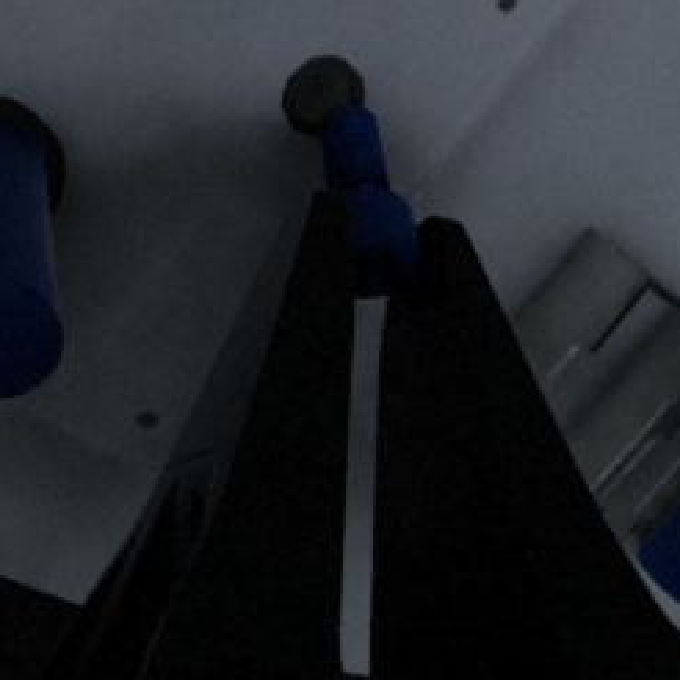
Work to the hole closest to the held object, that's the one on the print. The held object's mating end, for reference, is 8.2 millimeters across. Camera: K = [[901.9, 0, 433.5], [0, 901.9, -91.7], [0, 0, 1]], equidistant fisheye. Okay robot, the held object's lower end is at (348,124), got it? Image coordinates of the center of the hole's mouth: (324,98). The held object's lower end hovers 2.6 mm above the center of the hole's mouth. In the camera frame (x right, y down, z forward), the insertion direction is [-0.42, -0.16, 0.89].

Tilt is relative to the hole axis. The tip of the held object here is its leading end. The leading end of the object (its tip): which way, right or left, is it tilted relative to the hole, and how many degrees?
Right, 14°
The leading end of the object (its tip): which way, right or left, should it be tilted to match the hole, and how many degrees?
Left, 14°
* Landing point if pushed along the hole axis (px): (342,117)
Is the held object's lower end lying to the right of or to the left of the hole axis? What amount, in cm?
0.27 cm right
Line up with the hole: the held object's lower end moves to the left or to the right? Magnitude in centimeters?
0.27 cm left
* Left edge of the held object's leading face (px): (319,124)
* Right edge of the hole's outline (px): (352,93)
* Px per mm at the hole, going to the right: 6.6
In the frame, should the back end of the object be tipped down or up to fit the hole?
up
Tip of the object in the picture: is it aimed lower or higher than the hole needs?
higher
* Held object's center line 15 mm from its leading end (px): (359,194)
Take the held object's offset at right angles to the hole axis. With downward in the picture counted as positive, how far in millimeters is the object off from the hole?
+3.6 mm
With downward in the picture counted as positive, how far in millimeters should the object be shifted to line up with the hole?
-3.6 mm
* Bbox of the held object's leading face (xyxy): [320, 102, 376, 146]
